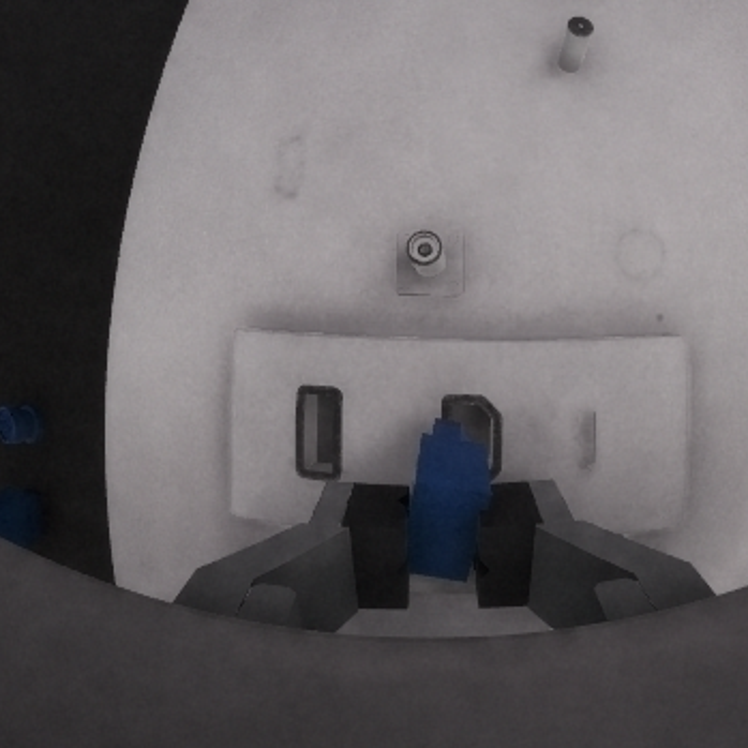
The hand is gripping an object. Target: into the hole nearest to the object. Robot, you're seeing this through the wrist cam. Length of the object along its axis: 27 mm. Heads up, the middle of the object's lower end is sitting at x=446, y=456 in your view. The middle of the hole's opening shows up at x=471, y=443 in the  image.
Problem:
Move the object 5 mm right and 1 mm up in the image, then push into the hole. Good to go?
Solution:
No. Tilt the object's back end 20.4° up in the image, pivoting on its leading end. Then make that move, and slide it straight in.
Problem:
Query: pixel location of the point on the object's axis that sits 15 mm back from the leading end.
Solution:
x=442, y=495
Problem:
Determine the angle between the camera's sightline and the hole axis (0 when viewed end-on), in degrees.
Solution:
9.1
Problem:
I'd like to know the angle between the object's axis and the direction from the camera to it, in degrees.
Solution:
31.2
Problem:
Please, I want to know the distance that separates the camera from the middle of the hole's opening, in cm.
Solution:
11.8 cm
